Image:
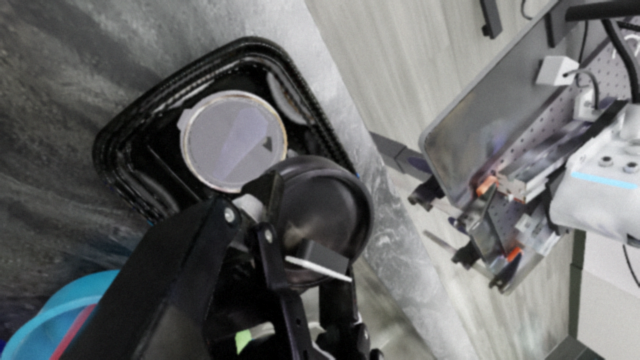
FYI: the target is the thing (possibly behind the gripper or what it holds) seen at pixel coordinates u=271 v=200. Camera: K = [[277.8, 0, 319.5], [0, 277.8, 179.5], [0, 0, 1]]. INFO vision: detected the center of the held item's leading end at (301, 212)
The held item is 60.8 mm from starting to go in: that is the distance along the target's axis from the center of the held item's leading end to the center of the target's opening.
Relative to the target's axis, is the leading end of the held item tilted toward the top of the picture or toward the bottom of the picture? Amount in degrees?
1 degree down
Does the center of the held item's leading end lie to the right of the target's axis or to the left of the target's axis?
Right
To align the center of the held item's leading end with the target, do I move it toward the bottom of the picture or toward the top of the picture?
Down
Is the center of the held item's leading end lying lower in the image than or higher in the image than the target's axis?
Higher
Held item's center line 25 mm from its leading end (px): (317, 233)
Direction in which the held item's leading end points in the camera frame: [-0.41, -0.35, 0.84]
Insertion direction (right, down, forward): [-0.41, -0.36, 0.83]
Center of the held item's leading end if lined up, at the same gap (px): (296, 240)
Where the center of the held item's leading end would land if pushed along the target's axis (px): (274, 178)
